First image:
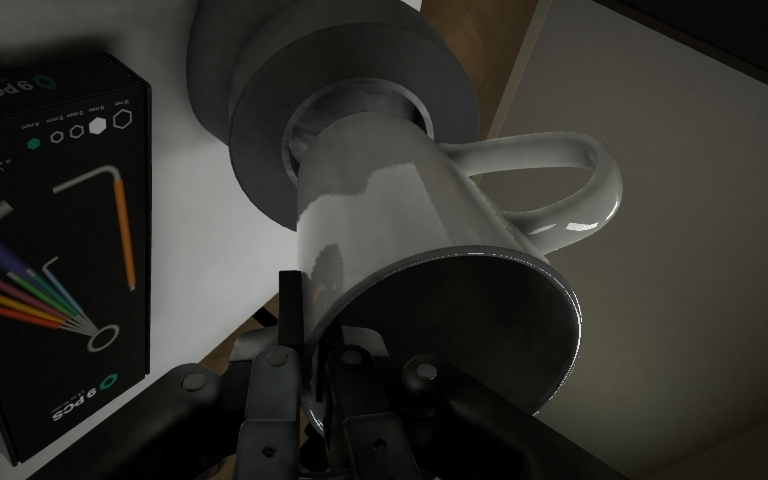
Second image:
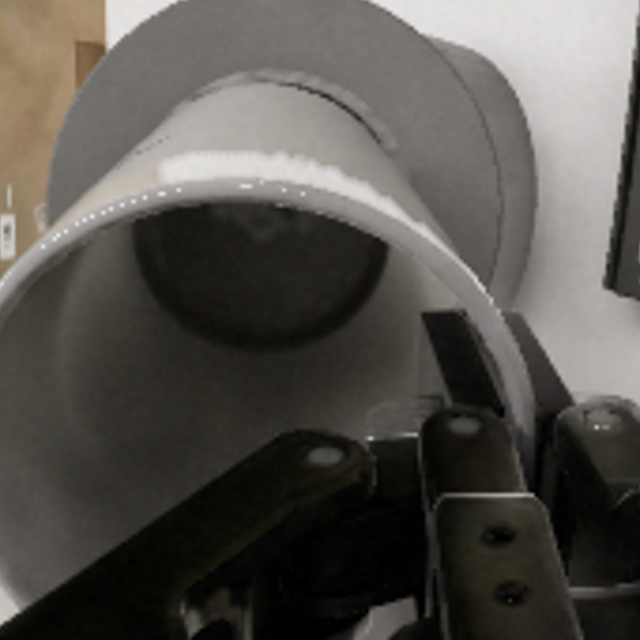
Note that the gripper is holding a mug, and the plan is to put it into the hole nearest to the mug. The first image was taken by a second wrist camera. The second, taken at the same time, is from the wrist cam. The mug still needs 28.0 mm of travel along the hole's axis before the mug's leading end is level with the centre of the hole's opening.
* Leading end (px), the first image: (370, 181)
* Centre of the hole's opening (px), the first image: (359, 148)
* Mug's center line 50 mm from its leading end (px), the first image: (391, 234)
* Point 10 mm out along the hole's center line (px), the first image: (362, 160)
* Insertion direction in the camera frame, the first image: [-0.20, -0.68, 0.70]
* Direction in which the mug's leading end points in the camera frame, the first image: [-0.19, -0.52, 0.83]
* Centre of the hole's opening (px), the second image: (271, 211)
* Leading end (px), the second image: (262, 219)
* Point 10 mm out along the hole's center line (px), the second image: (269, 214)
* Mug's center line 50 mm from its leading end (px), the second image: (255, 287)
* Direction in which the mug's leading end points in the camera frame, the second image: [-0.02, -0.41, 0.91]
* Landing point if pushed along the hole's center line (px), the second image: (269, 211)
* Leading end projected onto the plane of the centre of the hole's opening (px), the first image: (360, 148)

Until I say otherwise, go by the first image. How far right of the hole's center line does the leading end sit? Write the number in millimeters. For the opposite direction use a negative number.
1

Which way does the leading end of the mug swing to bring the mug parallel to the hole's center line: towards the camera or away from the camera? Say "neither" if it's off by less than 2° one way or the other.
Towards

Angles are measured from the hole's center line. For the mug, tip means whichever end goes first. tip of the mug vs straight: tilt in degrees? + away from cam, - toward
+12°
